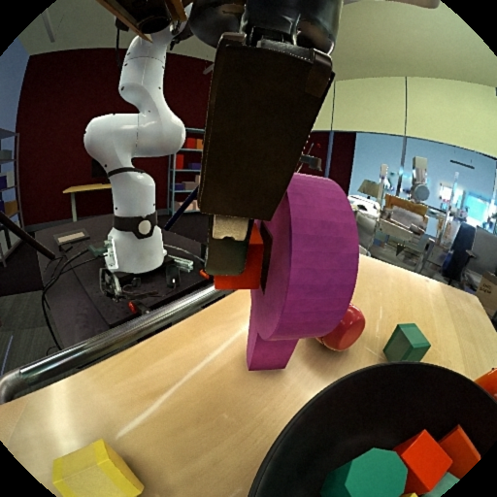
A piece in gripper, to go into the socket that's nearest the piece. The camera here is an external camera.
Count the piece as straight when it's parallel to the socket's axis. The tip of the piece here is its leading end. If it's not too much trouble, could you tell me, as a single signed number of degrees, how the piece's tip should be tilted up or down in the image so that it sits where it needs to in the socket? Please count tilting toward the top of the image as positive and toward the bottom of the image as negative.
-3°
